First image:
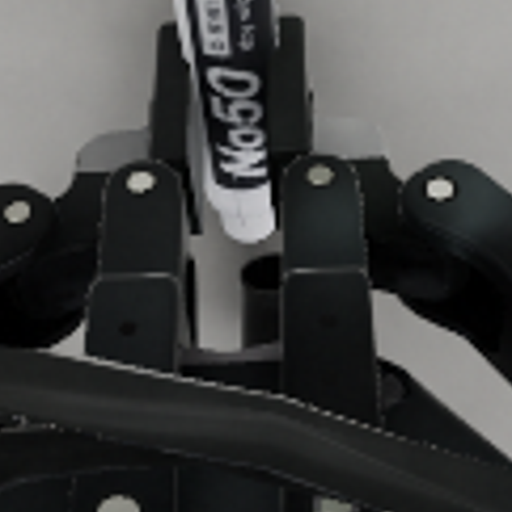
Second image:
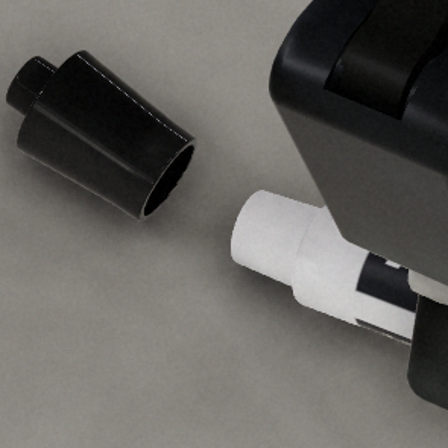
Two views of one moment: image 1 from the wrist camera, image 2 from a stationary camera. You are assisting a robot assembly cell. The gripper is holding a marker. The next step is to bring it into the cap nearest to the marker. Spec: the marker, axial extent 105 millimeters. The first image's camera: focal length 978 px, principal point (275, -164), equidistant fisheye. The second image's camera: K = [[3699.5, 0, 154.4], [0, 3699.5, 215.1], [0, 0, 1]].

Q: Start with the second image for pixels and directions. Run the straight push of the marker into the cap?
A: Not yet. Tilt the marker's tail end 13° toward the bottom of the picture and 15° away from the viewer, pivoting on its leading end. Shift the marker 1 mm toward the bottom of the picture and 5 mm toward the viewer. Then guide it straight in.
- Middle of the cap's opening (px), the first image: (273, 272)
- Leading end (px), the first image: (249, 220)
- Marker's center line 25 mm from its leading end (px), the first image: (241, 153)
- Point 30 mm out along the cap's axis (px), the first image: (264, 167)
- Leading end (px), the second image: (250, 226)
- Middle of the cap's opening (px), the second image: (168, 180)
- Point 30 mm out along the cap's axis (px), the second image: (327, 289)
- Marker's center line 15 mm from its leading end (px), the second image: (334, 257)
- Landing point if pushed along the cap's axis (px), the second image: (178, 177)
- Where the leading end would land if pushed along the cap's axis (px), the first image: (254, 266)

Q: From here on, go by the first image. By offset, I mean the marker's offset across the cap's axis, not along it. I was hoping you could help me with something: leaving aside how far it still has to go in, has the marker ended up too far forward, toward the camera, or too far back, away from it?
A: back

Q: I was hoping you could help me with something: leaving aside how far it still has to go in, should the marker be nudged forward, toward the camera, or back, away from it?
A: forward
